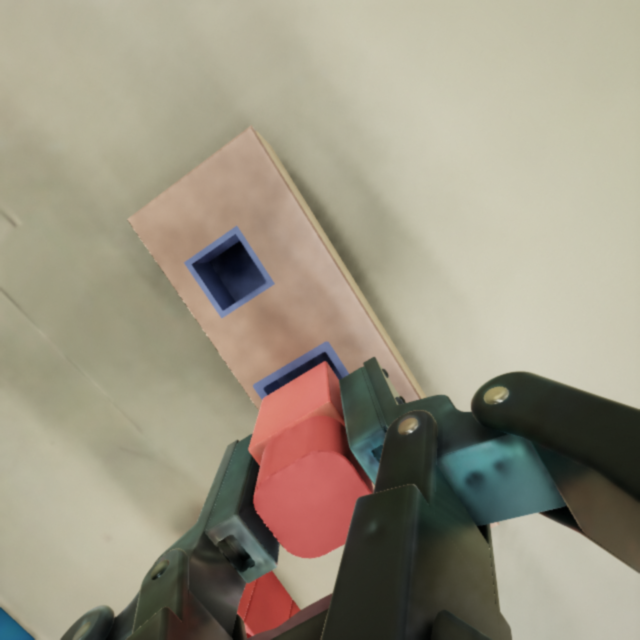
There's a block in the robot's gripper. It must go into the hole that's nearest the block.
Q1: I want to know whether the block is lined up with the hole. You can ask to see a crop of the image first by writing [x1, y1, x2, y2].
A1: [180, 270, 440, 530]
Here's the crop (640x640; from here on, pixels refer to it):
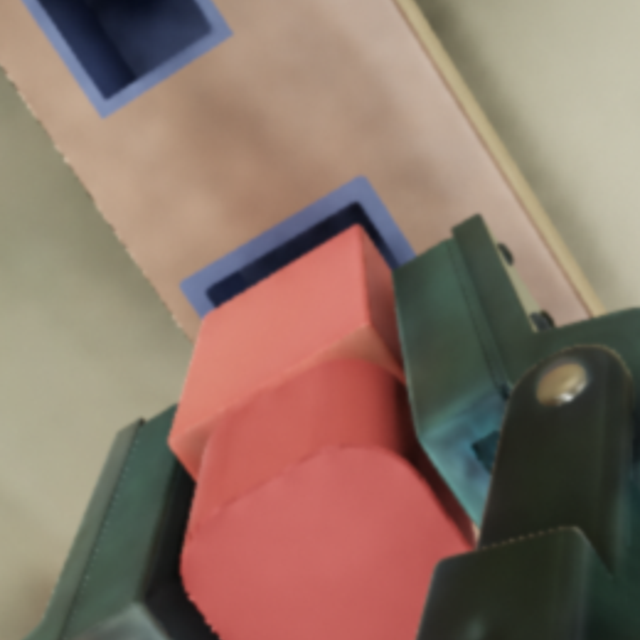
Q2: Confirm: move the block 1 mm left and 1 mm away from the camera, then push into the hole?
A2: Not yet. That move goes the wrong way. Swing the block's back end 7° left, pivoting on its leading end. Shift the block 1 mm left and 1 mm toward the camera. Then slide it straight in.
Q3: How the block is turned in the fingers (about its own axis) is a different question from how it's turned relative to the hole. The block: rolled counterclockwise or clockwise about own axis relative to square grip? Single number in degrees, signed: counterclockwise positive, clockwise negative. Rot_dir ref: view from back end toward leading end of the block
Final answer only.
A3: -1
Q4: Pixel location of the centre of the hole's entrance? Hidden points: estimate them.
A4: (330, 323)
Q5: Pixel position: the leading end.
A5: (330, 344)
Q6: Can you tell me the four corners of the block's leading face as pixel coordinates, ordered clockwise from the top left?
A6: (201, 316), (359, 221), (457, 371), (303, 460)
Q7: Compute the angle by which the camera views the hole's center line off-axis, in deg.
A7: 25
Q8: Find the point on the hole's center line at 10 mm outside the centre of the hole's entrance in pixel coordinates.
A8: (323, 348)
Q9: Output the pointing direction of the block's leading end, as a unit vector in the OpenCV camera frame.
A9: [-0.02, -0.22, 0.98]
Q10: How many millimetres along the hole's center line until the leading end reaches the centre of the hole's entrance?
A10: 5 mm
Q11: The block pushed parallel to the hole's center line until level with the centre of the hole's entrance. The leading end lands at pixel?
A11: (333, 332)
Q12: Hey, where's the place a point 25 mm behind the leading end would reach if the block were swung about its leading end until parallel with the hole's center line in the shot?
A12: (310, 419)
